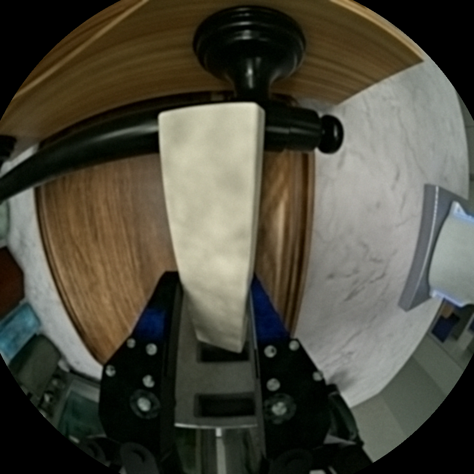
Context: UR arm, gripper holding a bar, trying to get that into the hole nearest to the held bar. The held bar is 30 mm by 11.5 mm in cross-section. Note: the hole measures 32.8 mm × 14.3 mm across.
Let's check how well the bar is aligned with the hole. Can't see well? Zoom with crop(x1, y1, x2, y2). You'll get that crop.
crop(80, 130, 350, 400)
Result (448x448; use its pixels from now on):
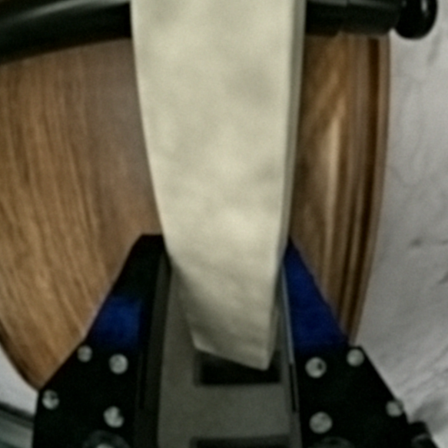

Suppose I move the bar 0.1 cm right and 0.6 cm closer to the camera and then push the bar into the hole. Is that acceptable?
Not yet. Tilt the bar's rear end 4 degrees farther from the camera, pivoting on its leading end. Turn it 22 degrees counterclockwise, as seen from its rear end. Then make that move, and guide it straight in.

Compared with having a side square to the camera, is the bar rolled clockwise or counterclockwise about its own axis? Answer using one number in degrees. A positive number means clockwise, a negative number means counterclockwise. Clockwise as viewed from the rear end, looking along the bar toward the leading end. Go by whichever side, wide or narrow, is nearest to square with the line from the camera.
+26

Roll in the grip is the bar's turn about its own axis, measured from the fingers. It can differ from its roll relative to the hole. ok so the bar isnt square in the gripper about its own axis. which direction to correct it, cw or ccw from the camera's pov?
ccw
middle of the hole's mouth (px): (239, 369)
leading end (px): (234, 348)
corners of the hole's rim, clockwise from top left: (200, 354), (278, 352), (282, 382), (198, 384)
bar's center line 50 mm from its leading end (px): (226, 270)
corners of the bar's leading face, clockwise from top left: (205, 326), (274, 347), (265, 371), (194, 348)
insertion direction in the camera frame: [-0.01, 0.89, 0.46]
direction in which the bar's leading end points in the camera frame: [-0.02, 0.85, 0.52]
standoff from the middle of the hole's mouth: 0.7 cm
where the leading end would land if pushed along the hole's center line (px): (235, 356)
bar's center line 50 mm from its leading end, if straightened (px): (225, 261)
